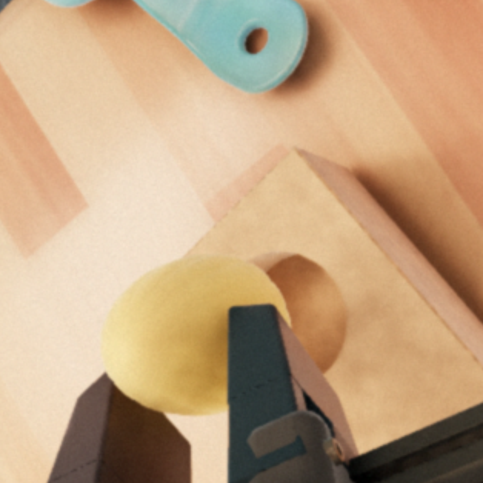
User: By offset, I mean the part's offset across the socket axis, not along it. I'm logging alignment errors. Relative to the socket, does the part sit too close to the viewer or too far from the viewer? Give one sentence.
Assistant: It sits too far from the viewer.

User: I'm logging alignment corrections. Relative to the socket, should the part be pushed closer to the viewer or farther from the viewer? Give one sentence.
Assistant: It should be pushed closer to the viewer.

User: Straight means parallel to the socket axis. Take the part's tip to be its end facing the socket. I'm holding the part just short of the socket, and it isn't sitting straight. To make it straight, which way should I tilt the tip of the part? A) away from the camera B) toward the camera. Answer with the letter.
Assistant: B

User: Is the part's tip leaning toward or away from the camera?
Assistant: It's leaning away from the camera.

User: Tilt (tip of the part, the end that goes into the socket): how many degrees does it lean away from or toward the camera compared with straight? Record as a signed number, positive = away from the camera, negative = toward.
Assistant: 3°
